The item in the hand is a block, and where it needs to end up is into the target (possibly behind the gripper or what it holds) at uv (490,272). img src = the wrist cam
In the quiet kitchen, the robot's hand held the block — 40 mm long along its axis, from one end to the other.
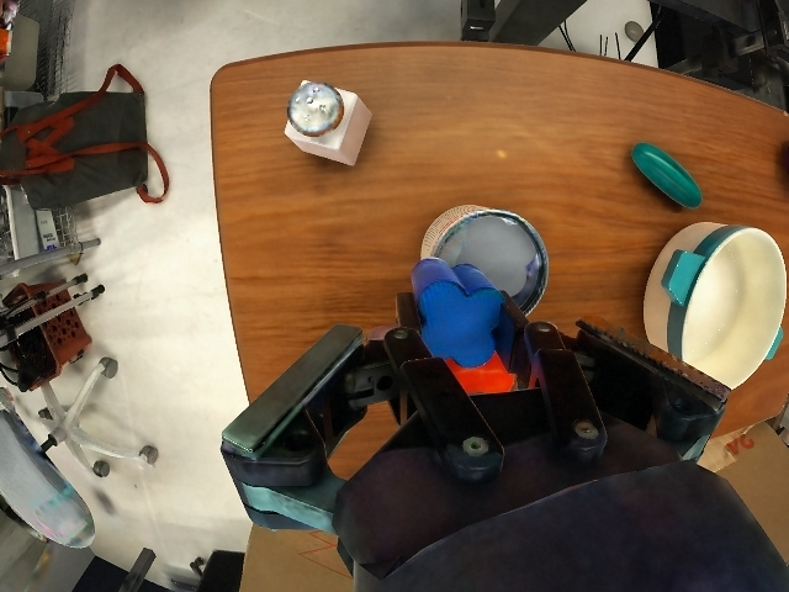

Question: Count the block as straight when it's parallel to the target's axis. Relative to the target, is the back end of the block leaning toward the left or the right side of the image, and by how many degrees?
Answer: Toward the right side, 2 degrees

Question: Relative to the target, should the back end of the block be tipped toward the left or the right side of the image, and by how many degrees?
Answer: Toward the left side, 2 degrees

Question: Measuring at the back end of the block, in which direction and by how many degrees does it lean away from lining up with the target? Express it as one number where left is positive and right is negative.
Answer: -2°

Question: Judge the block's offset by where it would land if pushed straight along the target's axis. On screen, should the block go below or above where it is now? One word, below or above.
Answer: above

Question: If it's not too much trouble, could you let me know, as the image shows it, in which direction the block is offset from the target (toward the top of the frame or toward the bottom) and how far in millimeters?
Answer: Toward the bottom of the frame, 11 mm

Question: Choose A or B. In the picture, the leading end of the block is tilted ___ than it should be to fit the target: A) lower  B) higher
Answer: B

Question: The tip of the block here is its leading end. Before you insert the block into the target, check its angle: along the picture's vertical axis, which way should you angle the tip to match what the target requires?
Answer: Down

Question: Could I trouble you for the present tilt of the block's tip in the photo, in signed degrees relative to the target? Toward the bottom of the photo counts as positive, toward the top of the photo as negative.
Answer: -3°

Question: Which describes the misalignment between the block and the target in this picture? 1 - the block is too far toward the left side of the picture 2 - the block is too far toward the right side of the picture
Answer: 1

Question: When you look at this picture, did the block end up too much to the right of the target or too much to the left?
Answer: left

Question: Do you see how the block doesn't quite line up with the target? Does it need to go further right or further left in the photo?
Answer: It needs to go further right.
